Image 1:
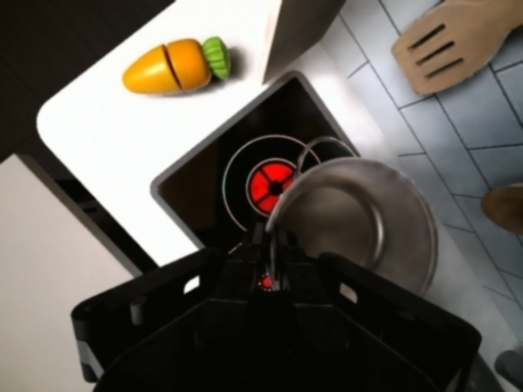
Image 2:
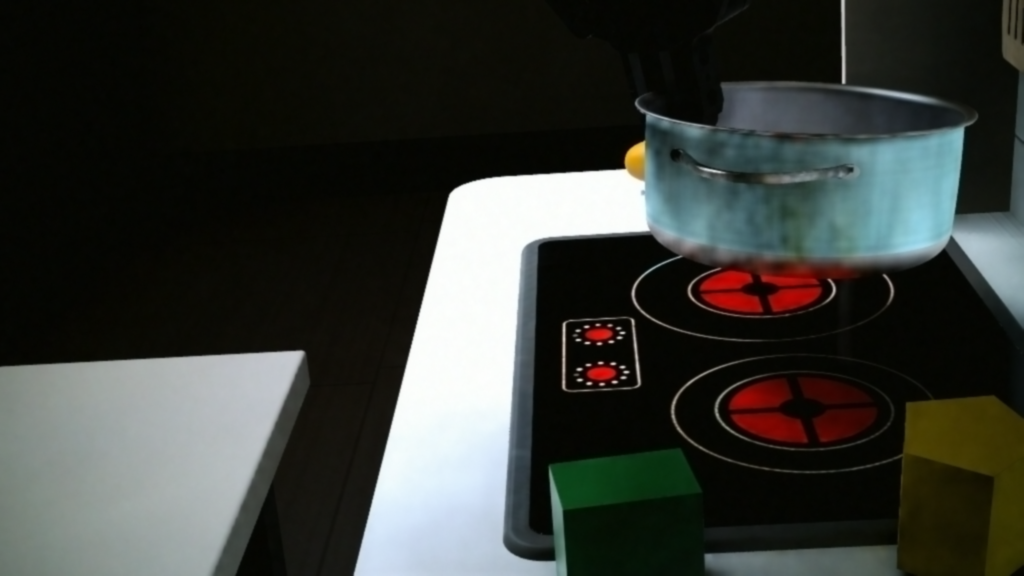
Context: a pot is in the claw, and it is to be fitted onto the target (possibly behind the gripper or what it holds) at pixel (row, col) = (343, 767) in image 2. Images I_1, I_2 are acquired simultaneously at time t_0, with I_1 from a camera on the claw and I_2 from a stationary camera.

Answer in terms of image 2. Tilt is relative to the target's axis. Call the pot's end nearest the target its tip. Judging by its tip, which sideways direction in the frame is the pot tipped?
Left
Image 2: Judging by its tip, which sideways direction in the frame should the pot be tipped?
Right
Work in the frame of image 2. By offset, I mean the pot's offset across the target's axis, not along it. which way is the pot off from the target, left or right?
right
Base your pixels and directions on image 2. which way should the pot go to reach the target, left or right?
left
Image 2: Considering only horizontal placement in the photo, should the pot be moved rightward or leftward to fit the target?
It should be moved leftward.
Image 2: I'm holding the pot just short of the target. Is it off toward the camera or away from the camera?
It's off away from the camera.
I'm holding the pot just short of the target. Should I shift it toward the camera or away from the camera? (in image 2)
I should shift it toward the camera.
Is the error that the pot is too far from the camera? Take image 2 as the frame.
Yes
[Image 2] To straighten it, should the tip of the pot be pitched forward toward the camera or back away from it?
The tip should be pitched back away from the camera.
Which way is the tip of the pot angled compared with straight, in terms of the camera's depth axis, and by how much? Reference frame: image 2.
Toward the camera, 6°
